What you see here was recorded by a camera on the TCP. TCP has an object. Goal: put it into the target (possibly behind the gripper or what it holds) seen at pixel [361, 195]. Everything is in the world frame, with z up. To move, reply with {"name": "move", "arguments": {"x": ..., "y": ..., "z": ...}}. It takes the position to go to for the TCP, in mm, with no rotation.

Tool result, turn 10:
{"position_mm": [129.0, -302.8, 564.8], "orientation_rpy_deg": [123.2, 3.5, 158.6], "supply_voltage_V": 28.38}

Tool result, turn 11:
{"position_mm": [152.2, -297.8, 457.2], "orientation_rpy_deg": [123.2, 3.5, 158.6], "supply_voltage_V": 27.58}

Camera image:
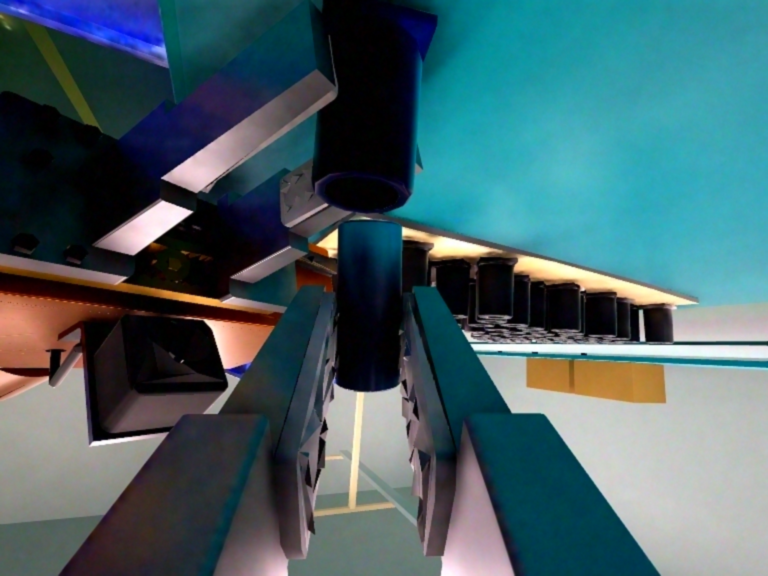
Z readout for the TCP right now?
457.2 mm

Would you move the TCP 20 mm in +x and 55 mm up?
{"name": "move", "arguments": {"x": 172.2, "y": -297.8, "z": 512.2}}

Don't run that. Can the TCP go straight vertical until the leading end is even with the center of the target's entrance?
{"name": "move", "arguments": {"x": 152.2, "y": -297.8, "z": 452.7}}

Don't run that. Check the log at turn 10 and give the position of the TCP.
[129.0, -302.8, 564.8]
